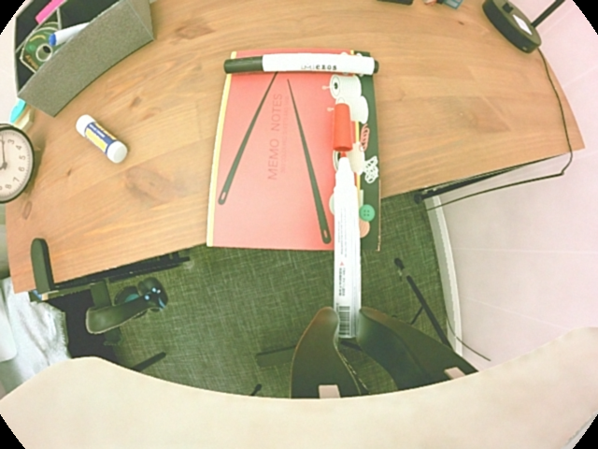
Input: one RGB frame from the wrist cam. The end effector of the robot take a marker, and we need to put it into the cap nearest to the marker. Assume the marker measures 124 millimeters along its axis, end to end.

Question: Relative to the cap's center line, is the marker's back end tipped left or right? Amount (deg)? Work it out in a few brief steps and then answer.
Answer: Leading end at [343, 153]
50 mm back along its center line: [346, 218]
If it were straight, that would be at [342, 221]
The difference has a component of 3.3 px right
At about 1.47 px/mm, that's 3.3 / 1.47 = 2.2 mm
Its back end leans asin(2.2 / 50) = 3° that way, so its leading end points left
Answer: Right, 3 deg
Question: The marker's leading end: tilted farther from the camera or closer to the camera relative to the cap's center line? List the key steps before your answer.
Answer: If it were straight, the marker would be seen about 72° from end-on
It's seen about 57° from end-on
Its back end leans 72 - 57 = 15° closer to the camera, so its leading end points farther from the camera
Answer: Farther
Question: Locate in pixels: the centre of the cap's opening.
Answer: [342, 148]
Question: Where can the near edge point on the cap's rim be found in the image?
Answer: [342, 146]
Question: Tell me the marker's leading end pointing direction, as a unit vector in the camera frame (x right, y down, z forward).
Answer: [0.03, -0.96, 0.29]
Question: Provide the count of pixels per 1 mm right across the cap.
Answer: 1.4
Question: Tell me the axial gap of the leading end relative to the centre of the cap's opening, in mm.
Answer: 2.7 mm
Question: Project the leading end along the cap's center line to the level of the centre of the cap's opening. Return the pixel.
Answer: [343, 149]
